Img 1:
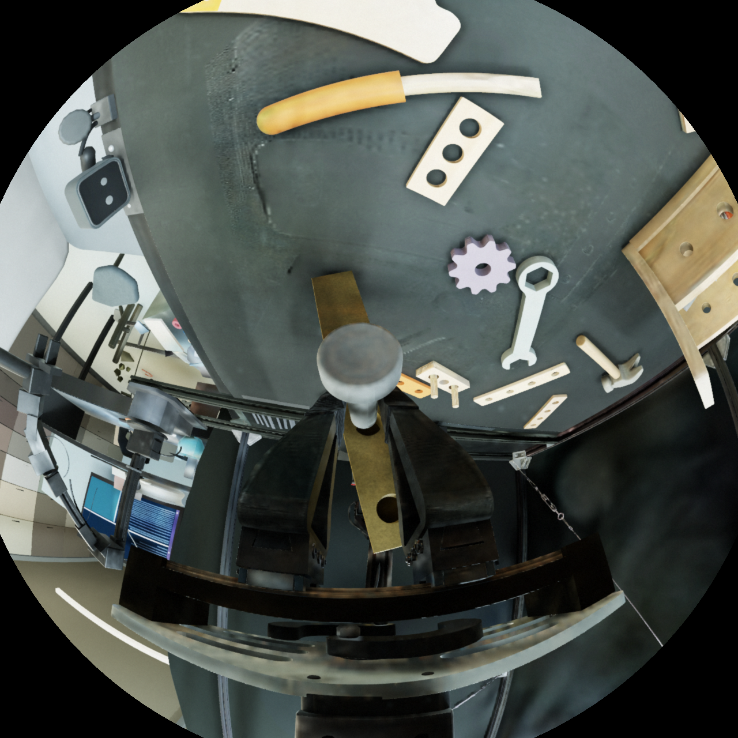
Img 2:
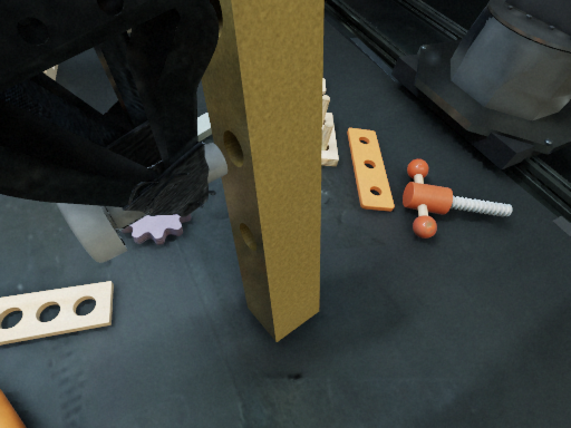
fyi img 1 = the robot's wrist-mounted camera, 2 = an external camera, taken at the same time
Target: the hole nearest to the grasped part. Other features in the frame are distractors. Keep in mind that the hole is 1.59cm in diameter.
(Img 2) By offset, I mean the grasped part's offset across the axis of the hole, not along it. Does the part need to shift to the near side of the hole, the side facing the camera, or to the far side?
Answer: far
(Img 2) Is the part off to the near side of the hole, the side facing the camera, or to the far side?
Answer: near
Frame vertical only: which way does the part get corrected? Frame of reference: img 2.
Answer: Toward the top
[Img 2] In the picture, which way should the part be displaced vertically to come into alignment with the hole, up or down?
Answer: Up
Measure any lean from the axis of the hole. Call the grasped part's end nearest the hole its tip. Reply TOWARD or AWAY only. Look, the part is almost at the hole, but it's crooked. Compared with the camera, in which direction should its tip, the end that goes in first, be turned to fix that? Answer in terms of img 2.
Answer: AWAY
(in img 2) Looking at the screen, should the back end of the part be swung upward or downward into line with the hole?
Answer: upward
